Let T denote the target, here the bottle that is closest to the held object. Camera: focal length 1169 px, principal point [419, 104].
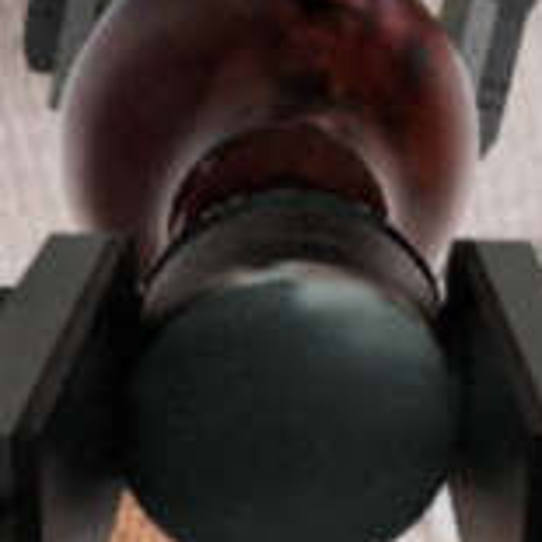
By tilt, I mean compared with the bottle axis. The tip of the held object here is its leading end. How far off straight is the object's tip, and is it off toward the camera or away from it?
6°, toward the camera
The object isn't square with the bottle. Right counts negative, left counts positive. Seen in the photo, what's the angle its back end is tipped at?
2°
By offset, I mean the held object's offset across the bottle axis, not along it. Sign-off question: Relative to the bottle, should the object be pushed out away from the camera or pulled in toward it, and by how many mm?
In toward the camera, 4 mm
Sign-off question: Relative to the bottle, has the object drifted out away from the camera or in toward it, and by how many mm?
Out away from the camera, 4 mm
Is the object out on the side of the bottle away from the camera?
Yes
